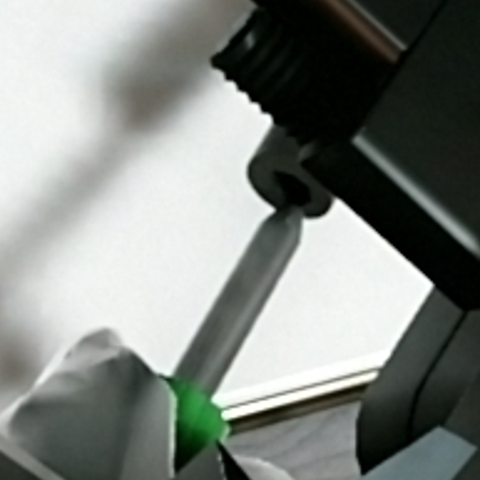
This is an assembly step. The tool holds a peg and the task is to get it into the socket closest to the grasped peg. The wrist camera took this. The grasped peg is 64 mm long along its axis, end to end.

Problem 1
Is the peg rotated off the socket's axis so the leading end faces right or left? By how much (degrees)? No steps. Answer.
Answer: right, 1 degree
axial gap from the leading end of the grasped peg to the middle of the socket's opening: 1.8 mm
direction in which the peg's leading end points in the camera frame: [0.45, -0.77, 0.45]

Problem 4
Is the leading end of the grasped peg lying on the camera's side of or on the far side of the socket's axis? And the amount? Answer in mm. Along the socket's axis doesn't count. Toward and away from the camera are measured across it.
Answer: far side, 1.8 mm
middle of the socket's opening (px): (287, 188)
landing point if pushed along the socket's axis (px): (298, 201)
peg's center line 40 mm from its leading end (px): (177, 410)

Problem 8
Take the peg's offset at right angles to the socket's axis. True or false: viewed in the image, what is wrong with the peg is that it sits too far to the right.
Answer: True

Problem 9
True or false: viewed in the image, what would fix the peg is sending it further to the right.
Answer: False
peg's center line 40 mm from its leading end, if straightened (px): (180, 410)
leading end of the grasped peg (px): (293, 209)
